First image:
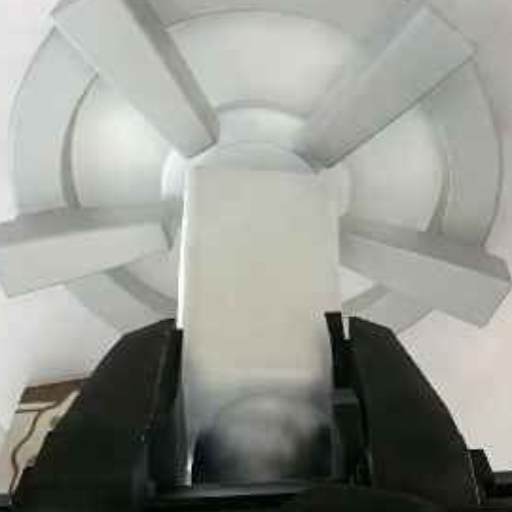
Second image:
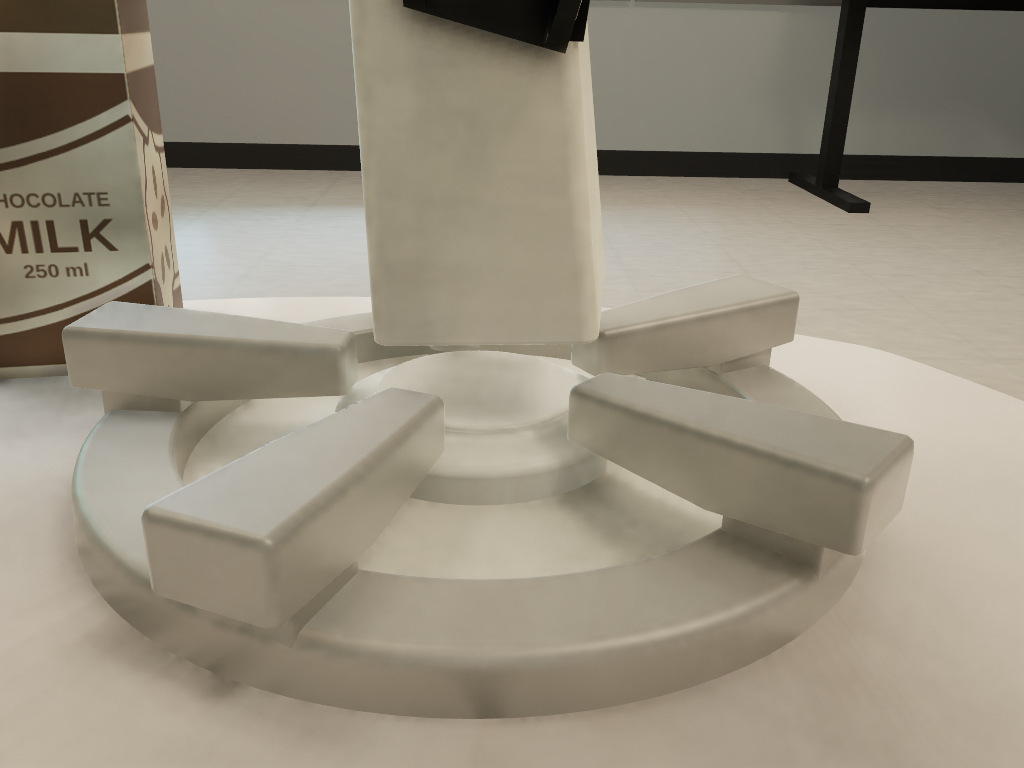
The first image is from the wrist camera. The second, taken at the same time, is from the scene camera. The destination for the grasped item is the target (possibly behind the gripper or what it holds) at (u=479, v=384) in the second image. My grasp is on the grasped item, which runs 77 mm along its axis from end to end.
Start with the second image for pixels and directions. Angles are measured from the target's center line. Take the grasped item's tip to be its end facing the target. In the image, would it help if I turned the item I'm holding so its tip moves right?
No
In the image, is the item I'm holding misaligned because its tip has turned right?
Yes
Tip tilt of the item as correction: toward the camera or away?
As correction, the tip should be tilted 3° toward the camera.
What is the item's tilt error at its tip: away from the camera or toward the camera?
The tip is off by 3° away from the camera.
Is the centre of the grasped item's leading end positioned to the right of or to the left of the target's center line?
right
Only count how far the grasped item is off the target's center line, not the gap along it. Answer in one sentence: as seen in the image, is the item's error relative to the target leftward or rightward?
Its error is rightward.
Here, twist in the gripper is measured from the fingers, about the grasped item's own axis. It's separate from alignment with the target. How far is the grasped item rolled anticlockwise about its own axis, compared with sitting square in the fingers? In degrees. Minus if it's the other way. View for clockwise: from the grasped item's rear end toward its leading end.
-7
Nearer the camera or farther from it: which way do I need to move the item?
Farther from it.
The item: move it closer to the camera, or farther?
Farther
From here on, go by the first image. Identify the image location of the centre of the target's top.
(255, 202)
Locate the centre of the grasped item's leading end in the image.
(255, 226)
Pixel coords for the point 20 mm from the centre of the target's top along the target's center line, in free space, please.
(250, 250)
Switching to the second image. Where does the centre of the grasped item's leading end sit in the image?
(498, 305)
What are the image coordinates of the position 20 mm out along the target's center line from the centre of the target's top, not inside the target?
(480, 273)
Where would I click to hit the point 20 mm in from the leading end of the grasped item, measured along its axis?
(489, 187)
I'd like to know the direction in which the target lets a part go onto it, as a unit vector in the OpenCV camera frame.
[-0.02, 0.93, 0.37]
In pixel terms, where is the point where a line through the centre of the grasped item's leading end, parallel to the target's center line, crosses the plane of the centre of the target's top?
(497, 386)
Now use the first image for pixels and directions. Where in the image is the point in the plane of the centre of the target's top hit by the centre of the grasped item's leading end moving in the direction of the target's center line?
(258, 192)
